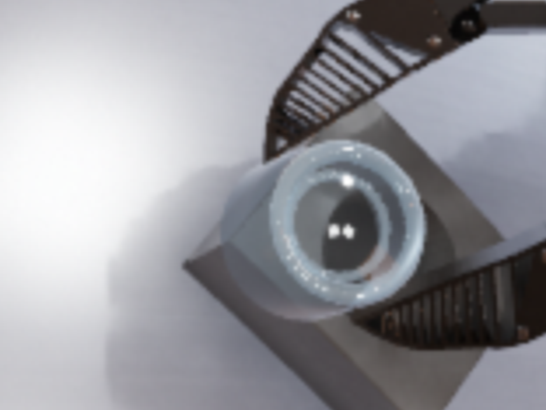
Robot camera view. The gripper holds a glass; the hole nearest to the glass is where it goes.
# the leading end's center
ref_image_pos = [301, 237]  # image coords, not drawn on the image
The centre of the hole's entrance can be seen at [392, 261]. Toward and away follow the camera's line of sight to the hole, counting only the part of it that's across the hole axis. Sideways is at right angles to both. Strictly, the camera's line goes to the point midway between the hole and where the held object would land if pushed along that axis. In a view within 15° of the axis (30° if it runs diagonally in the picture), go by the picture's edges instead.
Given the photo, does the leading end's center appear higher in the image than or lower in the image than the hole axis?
Higher

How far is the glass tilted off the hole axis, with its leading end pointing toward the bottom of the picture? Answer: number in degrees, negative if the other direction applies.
-3

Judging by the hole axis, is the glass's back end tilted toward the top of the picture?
No

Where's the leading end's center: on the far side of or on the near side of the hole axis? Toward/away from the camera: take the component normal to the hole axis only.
Near side

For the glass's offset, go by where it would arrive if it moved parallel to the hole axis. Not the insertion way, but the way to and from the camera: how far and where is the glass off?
35 mm too close to the camera

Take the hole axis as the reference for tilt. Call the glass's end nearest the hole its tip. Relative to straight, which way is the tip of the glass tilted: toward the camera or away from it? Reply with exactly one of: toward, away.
away

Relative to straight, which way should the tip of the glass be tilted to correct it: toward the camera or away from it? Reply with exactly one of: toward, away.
toward
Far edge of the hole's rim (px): [450, 238]
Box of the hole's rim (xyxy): [322, 184, 457, 340]
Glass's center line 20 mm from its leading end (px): [323, 230]
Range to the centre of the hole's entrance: 34.8 cm
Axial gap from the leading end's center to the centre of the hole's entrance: 12 mm
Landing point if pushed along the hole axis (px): [284, 245]
